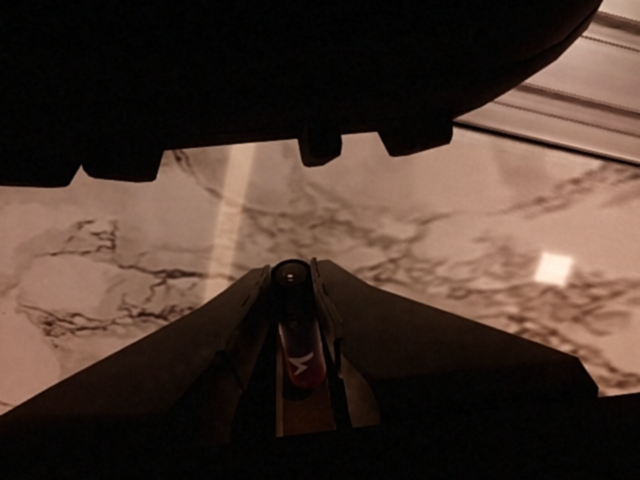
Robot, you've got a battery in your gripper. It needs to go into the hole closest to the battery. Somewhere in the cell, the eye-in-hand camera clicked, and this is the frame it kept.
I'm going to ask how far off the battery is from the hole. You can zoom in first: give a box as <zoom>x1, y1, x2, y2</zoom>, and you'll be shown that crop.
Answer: <zoom>240, 270, 400, 430</zoom>
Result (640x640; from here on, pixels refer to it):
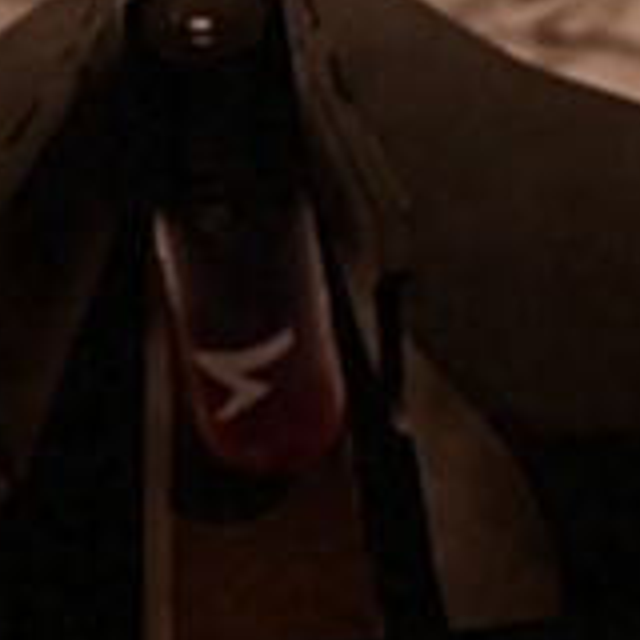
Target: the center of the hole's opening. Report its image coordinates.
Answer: (226, 449)
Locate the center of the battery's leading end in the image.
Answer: (270, 416)
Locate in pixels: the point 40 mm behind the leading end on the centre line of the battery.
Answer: (210, 52)
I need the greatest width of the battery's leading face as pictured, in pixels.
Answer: 143 px
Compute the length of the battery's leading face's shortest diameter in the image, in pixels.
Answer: 125 px
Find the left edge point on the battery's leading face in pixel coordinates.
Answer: (200, 433)
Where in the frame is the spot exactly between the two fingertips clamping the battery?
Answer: (217, 69)
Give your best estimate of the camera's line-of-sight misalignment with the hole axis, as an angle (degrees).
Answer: 31°
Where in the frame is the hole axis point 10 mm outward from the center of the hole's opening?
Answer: (208, 375)
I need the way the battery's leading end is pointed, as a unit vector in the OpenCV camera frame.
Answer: [0.07, 0.71, 0.70]
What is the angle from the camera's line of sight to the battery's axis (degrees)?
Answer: 31°
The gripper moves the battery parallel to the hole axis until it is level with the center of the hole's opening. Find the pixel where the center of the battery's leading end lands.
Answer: (279, 461)
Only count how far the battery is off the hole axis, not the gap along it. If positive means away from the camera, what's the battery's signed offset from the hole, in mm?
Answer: -2 mm
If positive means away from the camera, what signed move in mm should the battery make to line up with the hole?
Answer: +2 mm
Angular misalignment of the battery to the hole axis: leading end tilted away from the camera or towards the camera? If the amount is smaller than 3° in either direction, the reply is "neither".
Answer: neither
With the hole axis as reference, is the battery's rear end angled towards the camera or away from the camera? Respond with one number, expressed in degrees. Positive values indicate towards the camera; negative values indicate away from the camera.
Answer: 1
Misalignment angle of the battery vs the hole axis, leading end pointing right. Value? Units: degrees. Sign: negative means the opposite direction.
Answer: -1
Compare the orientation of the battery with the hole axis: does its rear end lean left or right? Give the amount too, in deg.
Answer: Right, 1°
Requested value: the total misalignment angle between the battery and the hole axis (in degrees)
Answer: 1°
